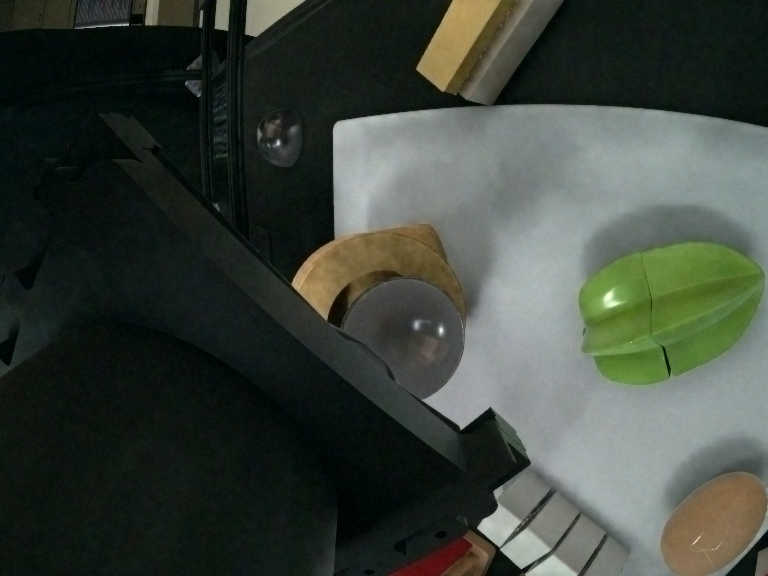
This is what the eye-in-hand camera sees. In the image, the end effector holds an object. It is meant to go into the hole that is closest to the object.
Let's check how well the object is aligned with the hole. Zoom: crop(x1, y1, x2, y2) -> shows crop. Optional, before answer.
crop(260, 230, 480, 450)
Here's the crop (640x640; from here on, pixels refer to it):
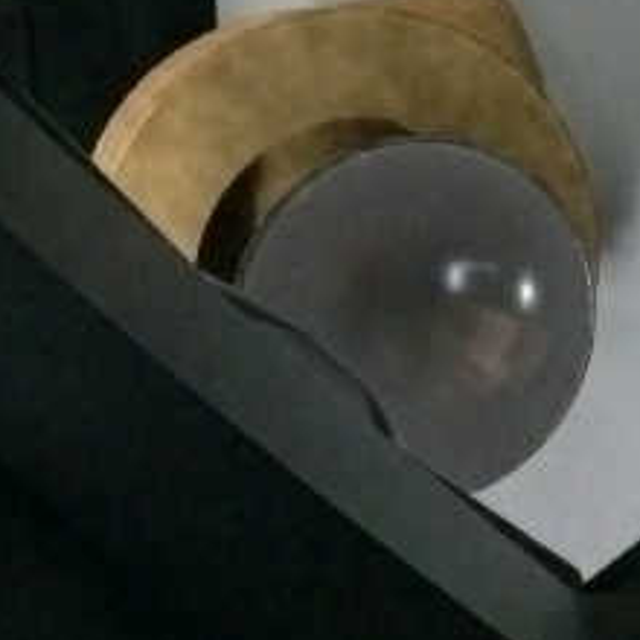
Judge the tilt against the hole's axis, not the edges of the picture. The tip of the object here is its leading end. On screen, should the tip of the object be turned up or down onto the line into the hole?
up
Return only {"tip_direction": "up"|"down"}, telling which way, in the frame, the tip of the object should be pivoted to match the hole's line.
{"tip_direction": "up"}
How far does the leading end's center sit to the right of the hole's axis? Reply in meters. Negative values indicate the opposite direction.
0.002
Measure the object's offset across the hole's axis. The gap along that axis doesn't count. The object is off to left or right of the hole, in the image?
Right
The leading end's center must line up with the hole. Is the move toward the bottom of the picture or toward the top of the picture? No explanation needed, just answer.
Up
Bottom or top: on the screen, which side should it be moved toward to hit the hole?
top
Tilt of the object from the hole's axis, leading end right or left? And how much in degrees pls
4 deg right
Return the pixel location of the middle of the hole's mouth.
[361, 282]
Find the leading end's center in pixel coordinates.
[375, 294]
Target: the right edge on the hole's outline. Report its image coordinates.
[514, 271]
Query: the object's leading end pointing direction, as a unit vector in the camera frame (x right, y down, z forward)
[-0.23, -0.06, 0.97]
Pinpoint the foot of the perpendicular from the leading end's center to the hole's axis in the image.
[362, 283]
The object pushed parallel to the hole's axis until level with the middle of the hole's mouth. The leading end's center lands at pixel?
[374, 293]
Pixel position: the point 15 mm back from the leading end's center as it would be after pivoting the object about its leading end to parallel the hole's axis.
[407, 317]
